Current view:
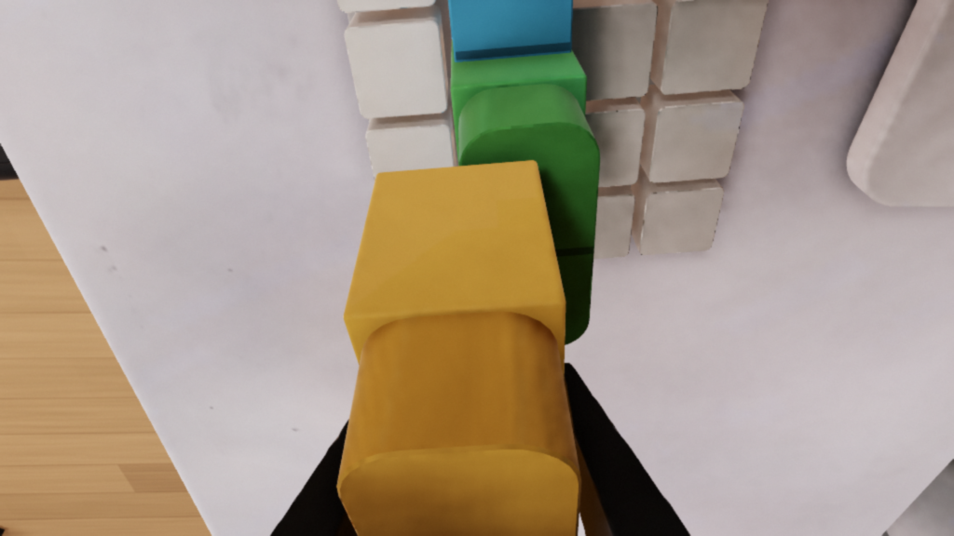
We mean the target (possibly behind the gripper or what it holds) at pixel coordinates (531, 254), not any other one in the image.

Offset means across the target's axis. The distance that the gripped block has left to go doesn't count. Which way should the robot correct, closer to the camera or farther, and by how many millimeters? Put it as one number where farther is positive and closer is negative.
-4.4 mm
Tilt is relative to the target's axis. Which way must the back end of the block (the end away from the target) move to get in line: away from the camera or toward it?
Toward it
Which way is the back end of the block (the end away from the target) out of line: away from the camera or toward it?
Away from the camera
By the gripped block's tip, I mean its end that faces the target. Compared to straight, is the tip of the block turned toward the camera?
Yes
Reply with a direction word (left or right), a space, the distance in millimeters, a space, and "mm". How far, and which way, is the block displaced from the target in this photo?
left 13.8 mm
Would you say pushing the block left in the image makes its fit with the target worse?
Yes
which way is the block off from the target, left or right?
left
